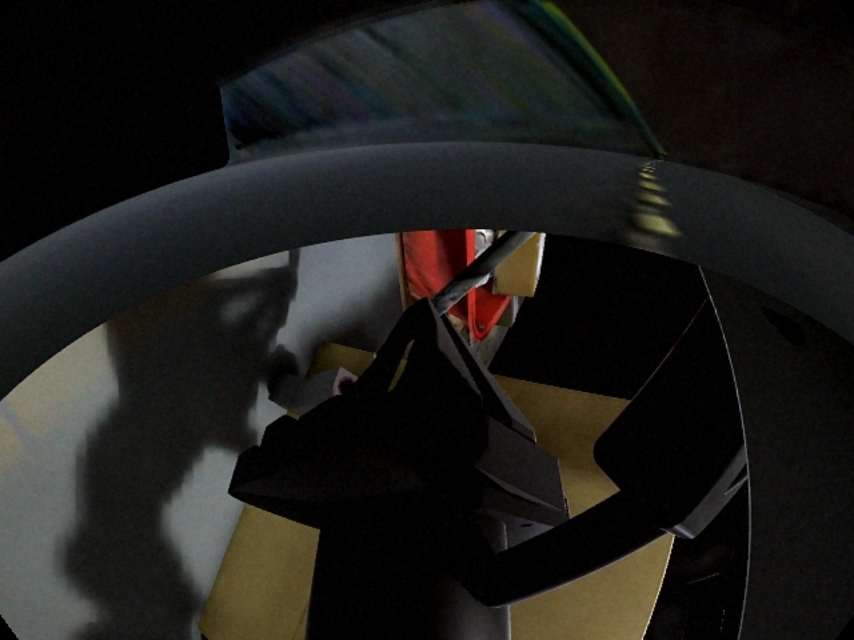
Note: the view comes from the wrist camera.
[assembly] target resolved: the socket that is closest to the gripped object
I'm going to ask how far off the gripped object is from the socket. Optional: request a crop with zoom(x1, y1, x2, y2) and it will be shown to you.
zoom(290, 300, 430, 440)
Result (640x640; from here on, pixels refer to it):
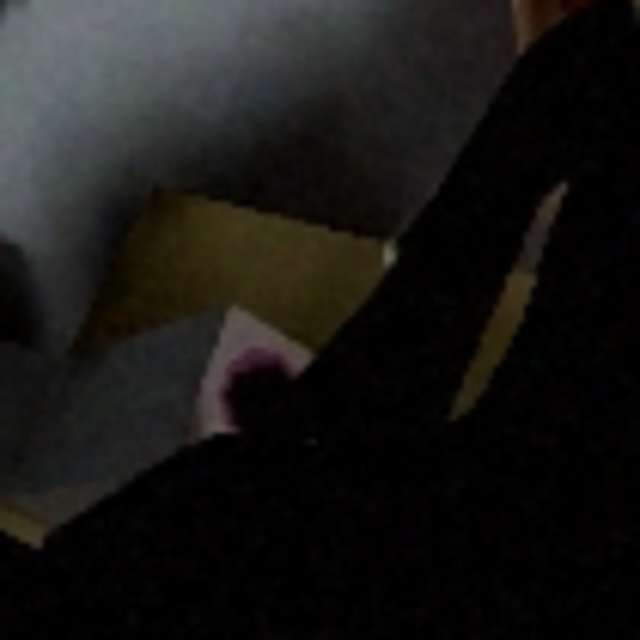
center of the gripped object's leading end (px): [405, 266]
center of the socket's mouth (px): [264, 401]
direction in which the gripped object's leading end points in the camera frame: [-0.71, 0.62, 0.32]
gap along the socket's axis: 25.5 mm
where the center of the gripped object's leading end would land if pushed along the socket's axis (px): [278, 308]
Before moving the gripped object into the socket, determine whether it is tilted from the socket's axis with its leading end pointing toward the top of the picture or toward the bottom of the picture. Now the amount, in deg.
Hard to tell from this view: somewhere between 12 degrees down and 44 degrees down. I'd look again from closer, or from another side.
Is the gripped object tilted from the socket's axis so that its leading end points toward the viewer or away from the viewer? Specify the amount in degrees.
Can't tell exactly from this view: probably between 43 degrees toward and 10 degrees toward. I'd look again from closer, or from another side.
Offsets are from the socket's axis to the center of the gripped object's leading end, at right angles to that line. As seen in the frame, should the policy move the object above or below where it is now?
Below
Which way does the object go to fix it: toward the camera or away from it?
Toward the camera, 6.1 mm.
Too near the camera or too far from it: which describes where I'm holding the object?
Too far from it.
